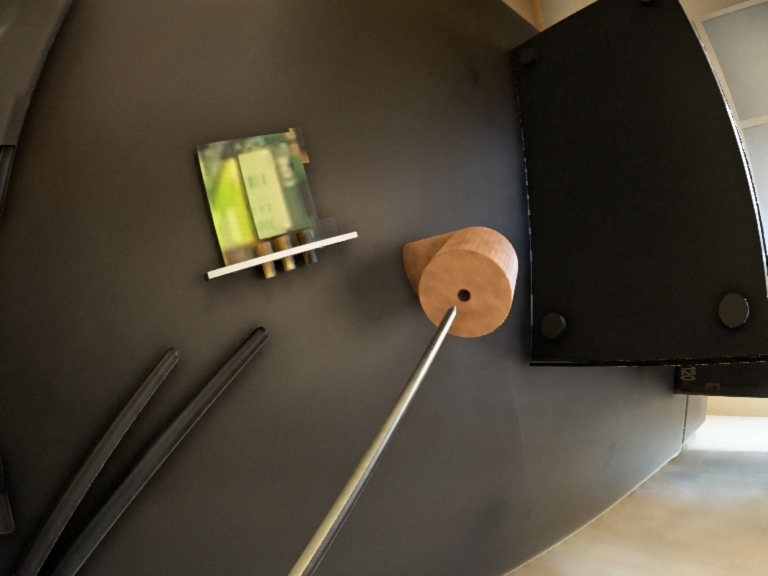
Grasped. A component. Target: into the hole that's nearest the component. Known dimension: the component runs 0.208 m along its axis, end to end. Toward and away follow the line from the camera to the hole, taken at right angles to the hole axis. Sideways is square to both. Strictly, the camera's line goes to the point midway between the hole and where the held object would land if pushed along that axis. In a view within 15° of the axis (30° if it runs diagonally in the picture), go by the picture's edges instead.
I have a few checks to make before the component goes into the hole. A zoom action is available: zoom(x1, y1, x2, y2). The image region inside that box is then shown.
zoom(390, 250, 490, 350)
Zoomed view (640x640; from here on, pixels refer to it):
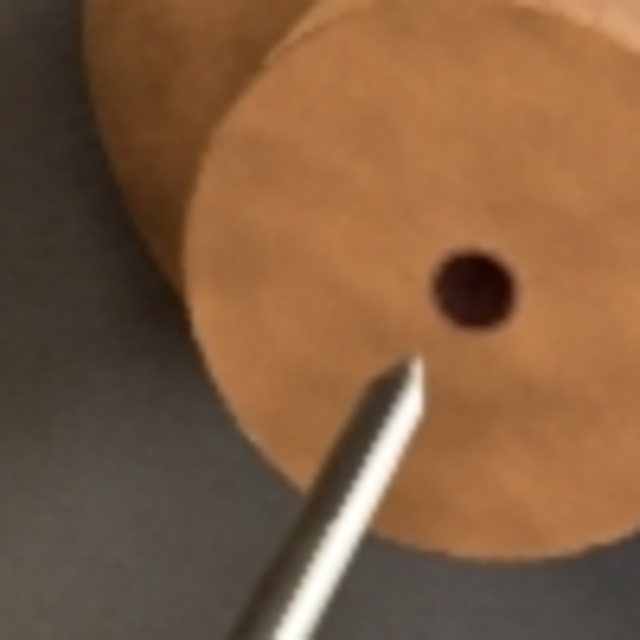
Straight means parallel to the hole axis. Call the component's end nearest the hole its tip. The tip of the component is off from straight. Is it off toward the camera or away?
toward
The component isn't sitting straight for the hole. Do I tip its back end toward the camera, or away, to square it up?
Toward
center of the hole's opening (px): (474, 291)
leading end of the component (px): (412, 360)
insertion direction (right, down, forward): [0.37, -0.36, 0.86]
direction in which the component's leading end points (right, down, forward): [0.38, -0.41, 0.83]
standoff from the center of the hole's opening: 1.29 cm
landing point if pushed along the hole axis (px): (450, 286)
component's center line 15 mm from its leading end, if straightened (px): (360, 459)
